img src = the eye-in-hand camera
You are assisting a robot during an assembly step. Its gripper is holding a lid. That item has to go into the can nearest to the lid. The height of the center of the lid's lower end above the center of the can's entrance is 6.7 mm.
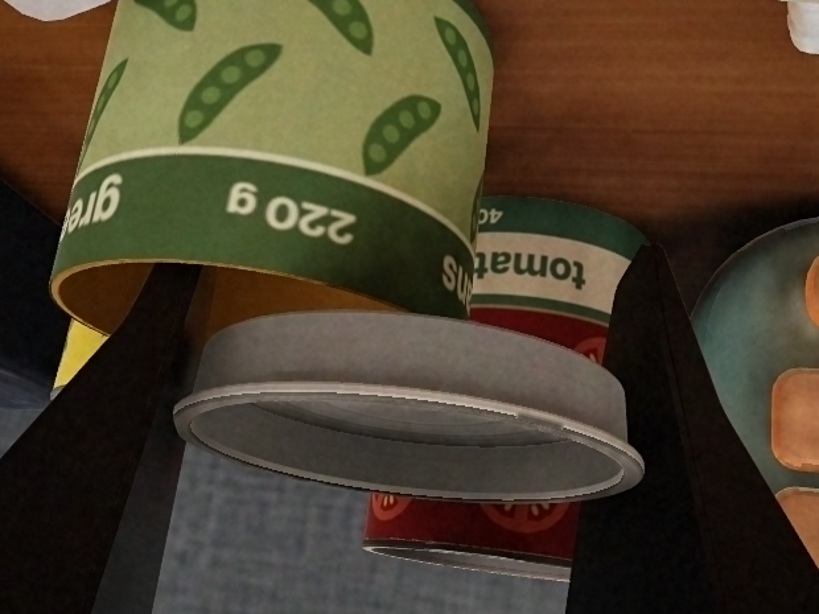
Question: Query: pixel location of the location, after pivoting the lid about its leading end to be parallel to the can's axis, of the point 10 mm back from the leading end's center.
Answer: (402, 453)
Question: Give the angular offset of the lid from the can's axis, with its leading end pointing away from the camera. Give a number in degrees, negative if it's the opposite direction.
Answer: +2.9
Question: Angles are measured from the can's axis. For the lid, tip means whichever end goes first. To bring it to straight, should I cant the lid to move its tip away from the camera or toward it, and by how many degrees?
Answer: Tip toward the camera, 2.9°
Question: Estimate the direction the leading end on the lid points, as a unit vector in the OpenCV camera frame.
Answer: [0.11, -0.93, 0.35]
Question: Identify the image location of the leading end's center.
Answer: (412, 383)
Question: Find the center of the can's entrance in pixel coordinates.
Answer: (260, 334)
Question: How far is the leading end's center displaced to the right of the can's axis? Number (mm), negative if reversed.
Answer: +23
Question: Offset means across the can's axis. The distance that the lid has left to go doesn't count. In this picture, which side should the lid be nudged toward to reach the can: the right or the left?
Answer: It should be nudged toward the left.
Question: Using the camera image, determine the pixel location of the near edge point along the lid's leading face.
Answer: (444, 315)
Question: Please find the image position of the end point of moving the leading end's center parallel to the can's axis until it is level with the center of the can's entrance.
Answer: (417, 338)
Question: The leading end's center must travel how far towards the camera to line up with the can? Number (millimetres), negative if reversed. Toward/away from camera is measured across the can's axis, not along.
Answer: -12
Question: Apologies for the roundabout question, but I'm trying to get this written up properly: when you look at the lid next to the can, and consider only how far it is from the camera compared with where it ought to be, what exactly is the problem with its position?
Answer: It's too close to the camera
